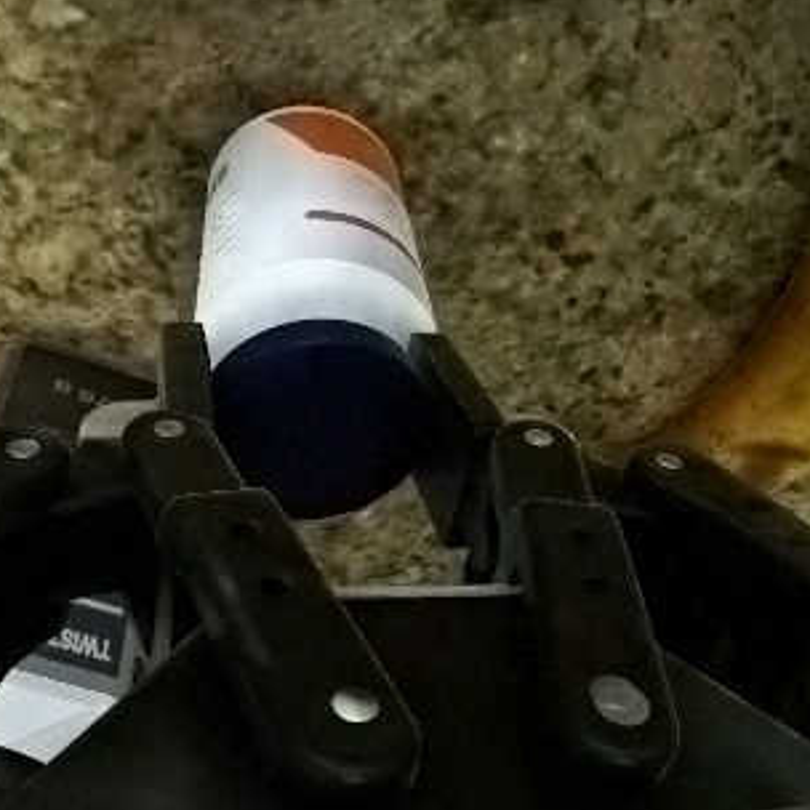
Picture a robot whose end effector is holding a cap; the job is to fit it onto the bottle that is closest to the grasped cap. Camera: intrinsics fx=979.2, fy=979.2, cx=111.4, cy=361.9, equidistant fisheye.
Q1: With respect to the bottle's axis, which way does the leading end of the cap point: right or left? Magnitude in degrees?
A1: 5° left
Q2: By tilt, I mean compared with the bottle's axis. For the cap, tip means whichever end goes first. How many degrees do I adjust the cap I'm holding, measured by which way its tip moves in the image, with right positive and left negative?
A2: 5°
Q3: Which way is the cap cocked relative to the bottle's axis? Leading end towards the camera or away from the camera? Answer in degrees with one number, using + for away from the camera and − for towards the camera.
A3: 1
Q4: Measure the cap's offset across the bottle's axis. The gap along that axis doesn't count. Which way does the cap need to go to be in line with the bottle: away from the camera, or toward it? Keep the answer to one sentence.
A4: It needs to go away from the camera.
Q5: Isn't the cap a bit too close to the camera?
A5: Yes
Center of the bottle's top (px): (321, 456)
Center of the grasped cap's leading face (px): (311, 414)
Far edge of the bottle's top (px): (323, 520)
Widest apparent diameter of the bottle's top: 185 px
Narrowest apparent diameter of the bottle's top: 136 px
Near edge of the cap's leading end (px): (305, 318)
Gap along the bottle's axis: 3.6 mm
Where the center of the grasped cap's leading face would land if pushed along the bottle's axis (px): (310, 400)
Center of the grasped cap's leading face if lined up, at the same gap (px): (321, 470)
